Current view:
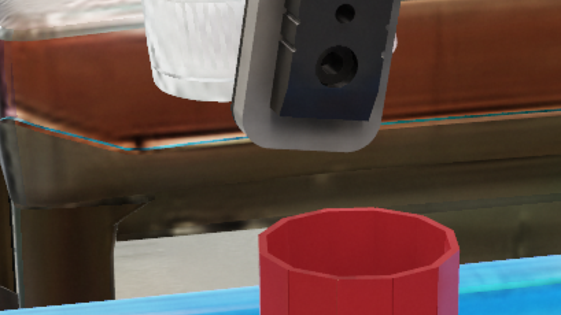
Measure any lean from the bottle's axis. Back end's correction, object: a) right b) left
a
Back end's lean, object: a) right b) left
b
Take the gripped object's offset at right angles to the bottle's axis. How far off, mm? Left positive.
13.6 mm
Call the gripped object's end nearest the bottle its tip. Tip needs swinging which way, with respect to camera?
Toward the camera.
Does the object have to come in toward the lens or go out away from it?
out
